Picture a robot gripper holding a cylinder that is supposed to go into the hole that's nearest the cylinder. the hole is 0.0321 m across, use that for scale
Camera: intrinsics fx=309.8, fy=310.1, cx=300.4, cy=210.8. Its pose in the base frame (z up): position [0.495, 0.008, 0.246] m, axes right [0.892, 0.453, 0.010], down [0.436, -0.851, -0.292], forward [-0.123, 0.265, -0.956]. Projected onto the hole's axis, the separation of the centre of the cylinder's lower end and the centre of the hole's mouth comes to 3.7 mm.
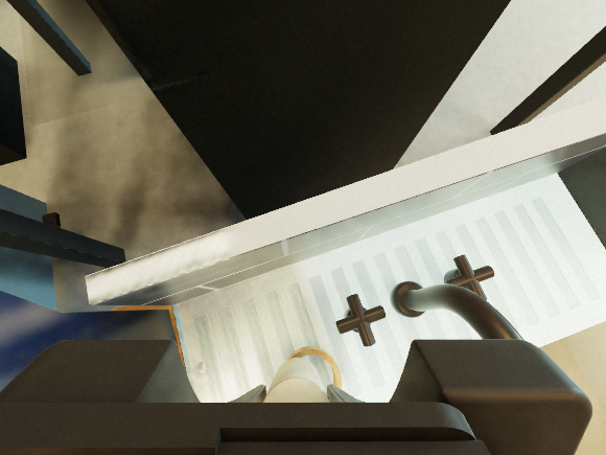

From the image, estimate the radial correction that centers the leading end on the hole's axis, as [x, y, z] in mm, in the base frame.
[8.9, 3.8, 0.0]

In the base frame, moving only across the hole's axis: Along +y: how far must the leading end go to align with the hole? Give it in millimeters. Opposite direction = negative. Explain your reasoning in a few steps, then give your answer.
Move right ≈ 9.6 mm, along [0.89, 0.45, 0.00]
Move down in the image ≈ 0.7 mm, along [0.45, -0.89, 0.00]
y: 9.6 × 0.45 + 0.7 × -0.89 = 3.7 mm
=> 3.7

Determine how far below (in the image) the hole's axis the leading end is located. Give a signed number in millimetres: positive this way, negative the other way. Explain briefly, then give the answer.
Leading end at [297, 382], hole at [311, 381]
Gap along the axis ≈ 3.7 mm
Pushed straight in, it lands at [297, 380]
Its miss has a component of 1.1 px up in the image
Scale that way ≈ 1.68 px/mm
Offset = 1.1 / 1.68 = 0.7 mm
=> -0.7

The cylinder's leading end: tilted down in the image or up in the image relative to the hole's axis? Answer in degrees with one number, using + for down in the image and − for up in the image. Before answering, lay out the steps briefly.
Leading end at [297, 382]
50 mm back along its center line: [296, 398]
If it were straight, that would be at [296, 405]
The difference has a component of 6.8 px up in the image
At about 2.27 px/mm, that's 6.8 / 2.27 = 3.0 mm
Its back end leans asin(3.0 / 50) = 3° that way, so its leading end points down in the image
=> 3

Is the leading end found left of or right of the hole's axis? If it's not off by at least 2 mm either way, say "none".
left
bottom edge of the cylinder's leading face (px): [297, 407]
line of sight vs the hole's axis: 12°
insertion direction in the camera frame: [-0.01, 0.29, 0.96]
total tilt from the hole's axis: 3°
